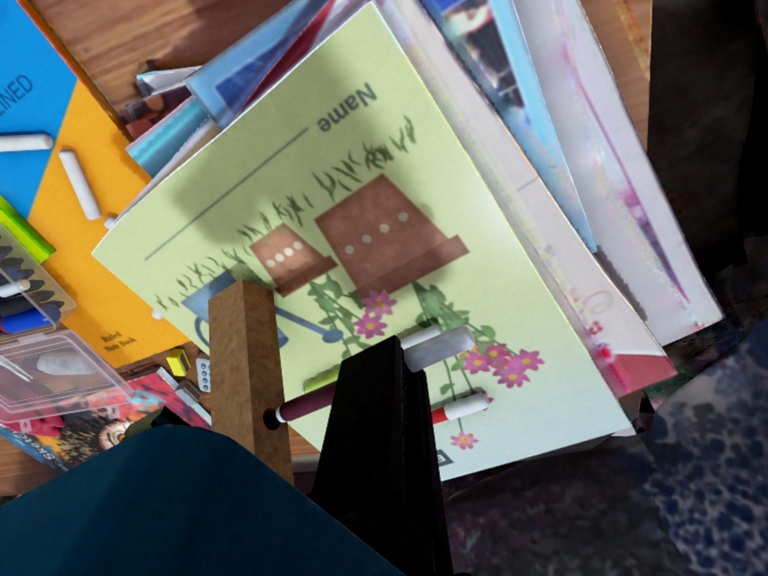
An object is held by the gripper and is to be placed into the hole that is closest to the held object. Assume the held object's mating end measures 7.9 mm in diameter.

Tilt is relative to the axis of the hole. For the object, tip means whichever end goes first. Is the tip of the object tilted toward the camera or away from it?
toward
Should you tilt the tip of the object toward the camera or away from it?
away
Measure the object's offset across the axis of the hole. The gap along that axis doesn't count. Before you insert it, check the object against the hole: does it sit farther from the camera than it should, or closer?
Farther
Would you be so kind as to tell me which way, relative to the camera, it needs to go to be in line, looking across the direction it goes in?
Toward the camera
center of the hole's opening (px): (271, 419)
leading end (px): (278, 415)
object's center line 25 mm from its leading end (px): (327, 395)
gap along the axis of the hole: 3 mm
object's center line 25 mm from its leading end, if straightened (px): (325, 395)
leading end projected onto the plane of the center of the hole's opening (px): (274, 417)
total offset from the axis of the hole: 2 mm
